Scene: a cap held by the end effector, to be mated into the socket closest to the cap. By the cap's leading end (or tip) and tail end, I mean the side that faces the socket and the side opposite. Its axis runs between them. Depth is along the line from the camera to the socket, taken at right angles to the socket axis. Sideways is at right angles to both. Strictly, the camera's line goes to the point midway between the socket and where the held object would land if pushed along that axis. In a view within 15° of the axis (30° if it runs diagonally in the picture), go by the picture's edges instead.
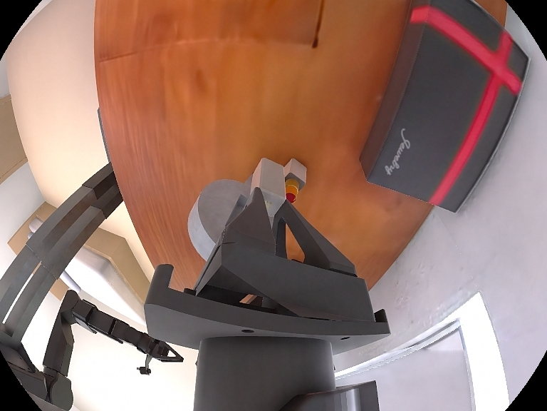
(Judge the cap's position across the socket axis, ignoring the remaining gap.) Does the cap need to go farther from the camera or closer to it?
Closer to the camera, by 5.8 mm.
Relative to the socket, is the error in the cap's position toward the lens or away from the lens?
Away from the lens
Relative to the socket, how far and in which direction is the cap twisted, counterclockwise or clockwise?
It's twisted 10° counterclockwise.
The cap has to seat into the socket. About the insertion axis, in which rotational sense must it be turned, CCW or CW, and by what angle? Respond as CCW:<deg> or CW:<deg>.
CW:10
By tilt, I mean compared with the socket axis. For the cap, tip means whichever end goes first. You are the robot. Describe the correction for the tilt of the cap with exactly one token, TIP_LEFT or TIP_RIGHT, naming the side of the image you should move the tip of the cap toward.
TIP_LEFT
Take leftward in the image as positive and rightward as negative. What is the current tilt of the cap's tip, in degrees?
-8°
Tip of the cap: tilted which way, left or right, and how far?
8° to the right
